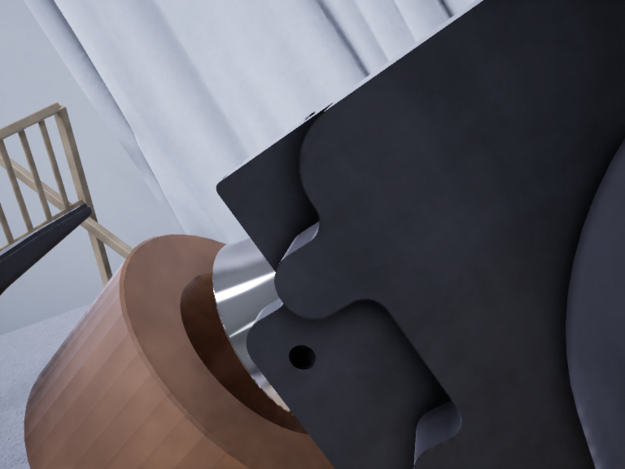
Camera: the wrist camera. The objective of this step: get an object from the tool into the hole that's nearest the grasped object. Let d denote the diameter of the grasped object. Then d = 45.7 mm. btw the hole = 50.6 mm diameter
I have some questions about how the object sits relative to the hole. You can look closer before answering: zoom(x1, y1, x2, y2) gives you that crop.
zoom(80, 119, 430, 469)
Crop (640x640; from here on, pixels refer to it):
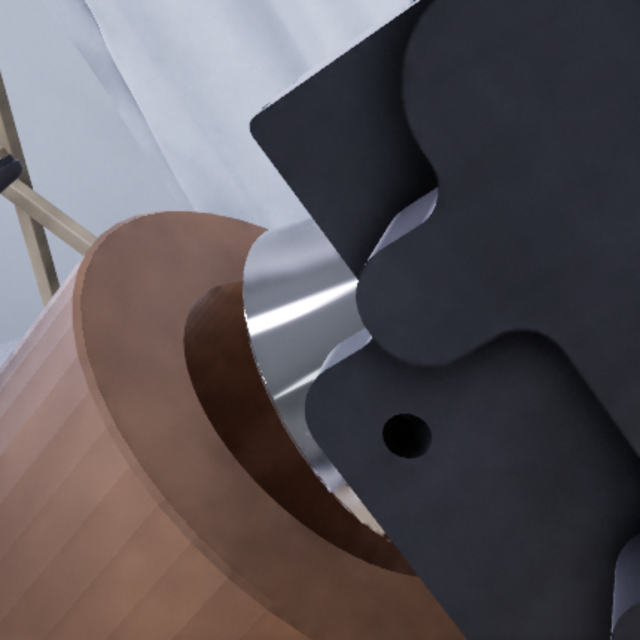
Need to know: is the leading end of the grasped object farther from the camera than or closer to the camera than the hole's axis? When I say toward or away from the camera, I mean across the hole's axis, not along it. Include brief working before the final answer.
Leading end at (362, 384), hole at (346, 418)
Gap along the axis ≈ 8.6 mm
Pushed straight in, it lands at (322, 429)
Its miss has a component of 24.1 px closer to the camera
Scale that way ≈ 3.83 px/mm
Offset = 24.1 / 3.83 = 6.3 mm
So: Closer
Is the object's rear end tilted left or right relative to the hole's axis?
Right
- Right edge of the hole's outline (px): (487, 547)
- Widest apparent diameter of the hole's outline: 383 px
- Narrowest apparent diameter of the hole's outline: 190 px
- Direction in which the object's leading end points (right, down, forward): [-0.79, 0.51, 0.33]
